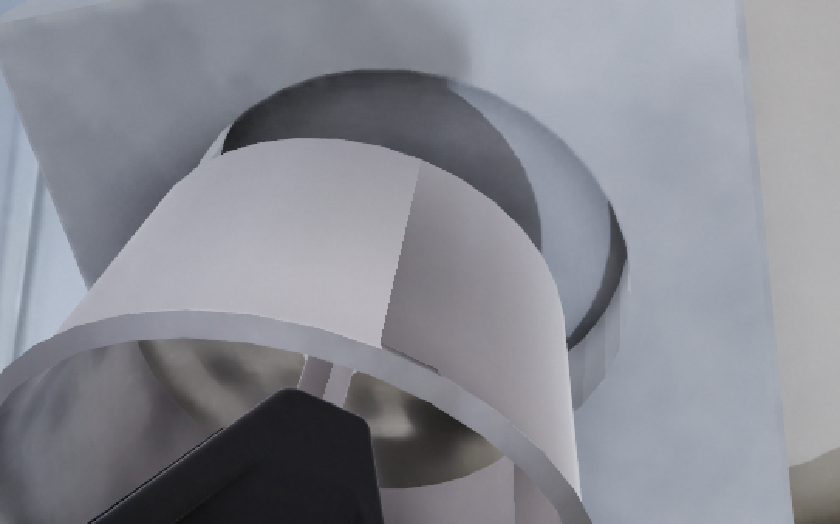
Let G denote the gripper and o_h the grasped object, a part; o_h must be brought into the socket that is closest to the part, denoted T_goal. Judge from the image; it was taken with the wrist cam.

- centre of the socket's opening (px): [394, 284]
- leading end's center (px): [344, 315]
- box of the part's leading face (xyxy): [140, 137, 564, 457]
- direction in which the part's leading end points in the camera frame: [0.22, -0.61, 0.76]
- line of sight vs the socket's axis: 33 degrees
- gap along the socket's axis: 7.8 mm
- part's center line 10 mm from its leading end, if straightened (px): [327, 359]
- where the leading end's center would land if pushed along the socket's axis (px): [357, 284]

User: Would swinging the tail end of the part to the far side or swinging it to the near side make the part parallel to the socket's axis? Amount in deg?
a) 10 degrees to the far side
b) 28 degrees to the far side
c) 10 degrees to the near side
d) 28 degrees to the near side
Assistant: c

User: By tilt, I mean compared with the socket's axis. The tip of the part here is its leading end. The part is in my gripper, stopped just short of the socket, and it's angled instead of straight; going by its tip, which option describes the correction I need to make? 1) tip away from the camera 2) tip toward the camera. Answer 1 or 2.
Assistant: 1

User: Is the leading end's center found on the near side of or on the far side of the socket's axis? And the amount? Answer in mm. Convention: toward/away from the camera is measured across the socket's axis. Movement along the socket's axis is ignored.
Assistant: 2.1 mm to the far side

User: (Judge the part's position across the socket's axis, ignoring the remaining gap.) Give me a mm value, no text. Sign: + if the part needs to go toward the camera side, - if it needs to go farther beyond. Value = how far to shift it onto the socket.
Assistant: 2.1
